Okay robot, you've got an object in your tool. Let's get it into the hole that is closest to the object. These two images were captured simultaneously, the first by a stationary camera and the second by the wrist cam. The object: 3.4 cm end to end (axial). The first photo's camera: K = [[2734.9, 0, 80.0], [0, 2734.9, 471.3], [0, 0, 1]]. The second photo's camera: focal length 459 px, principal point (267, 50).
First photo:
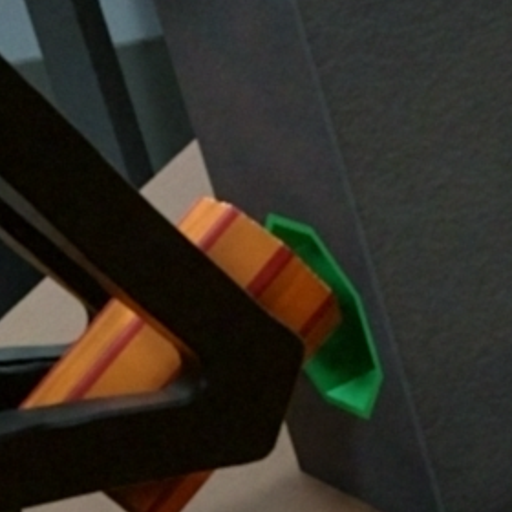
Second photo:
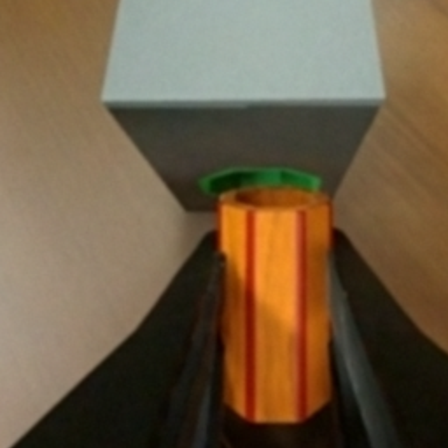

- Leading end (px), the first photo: (272, 257)
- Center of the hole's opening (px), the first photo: (318, 316)
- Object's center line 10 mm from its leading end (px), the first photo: (219, 320)
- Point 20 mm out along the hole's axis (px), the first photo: (179, 383)
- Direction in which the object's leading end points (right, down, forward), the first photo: [0.65, -0.76, 0.08]
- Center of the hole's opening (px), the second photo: (259, 186)
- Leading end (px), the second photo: (275, 197)
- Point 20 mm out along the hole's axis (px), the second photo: (259, 289)
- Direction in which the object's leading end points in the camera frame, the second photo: [0.00, -1.00, 0.08]
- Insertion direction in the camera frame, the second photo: [-0.01, -0.86, 0.51]
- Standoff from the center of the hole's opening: 4.8 mm
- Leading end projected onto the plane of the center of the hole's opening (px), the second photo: (274, 172)
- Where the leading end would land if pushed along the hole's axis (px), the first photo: (306, 241)

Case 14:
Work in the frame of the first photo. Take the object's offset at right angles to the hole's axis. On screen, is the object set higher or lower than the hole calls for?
higher

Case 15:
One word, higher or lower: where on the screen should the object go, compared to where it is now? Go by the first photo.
lower

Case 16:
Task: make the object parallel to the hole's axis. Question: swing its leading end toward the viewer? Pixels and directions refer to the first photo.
No

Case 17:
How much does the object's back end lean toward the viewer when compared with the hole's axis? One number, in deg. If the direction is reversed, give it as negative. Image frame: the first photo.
-11

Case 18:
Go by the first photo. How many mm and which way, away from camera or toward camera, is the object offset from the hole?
6.7 mm toward the camera.

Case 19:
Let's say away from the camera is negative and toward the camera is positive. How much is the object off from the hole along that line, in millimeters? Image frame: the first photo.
+6.7 mm

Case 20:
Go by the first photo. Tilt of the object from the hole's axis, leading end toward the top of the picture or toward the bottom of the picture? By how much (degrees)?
24° up
